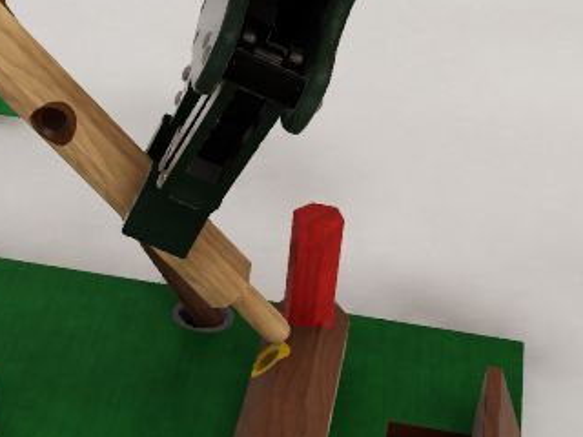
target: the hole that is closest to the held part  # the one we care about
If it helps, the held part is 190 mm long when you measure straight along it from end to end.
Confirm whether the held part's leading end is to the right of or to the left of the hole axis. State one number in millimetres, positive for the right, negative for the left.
+8
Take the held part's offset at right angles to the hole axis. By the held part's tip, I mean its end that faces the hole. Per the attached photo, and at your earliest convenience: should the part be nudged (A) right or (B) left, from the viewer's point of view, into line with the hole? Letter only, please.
B
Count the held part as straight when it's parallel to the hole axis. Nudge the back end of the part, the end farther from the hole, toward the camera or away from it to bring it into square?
Away from it
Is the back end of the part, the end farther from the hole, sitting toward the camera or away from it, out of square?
Toward the camera
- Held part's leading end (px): (282, 336)
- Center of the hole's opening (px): (266, 359)
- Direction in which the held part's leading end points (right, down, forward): [0.68, 0.60, 0.42]
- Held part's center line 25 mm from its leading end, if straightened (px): (223, 274)
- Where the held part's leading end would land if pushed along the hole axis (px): (286, 341)
